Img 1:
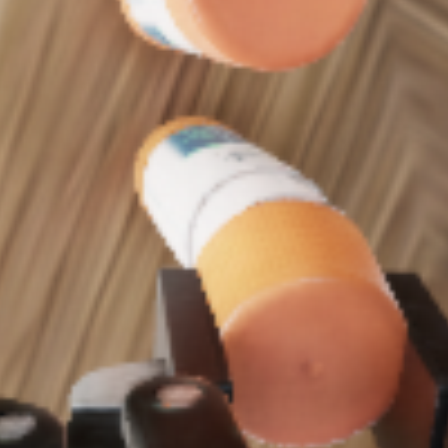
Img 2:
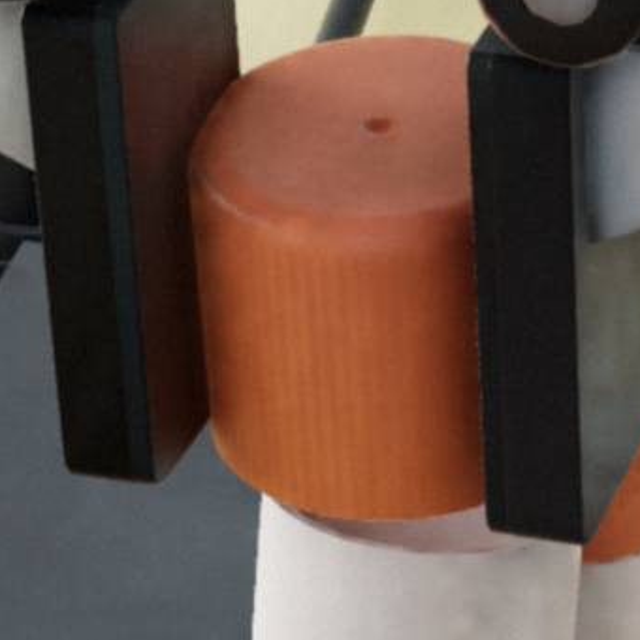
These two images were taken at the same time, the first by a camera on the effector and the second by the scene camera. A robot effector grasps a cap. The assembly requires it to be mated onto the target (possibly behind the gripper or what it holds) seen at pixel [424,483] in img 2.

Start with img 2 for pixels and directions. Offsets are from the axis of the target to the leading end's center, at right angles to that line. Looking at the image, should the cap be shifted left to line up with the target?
No

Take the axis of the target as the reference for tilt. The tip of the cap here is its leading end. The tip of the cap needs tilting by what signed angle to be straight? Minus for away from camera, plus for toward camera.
+12°

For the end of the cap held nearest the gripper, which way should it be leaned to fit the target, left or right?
right

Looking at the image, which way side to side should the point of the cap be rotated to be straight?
Left
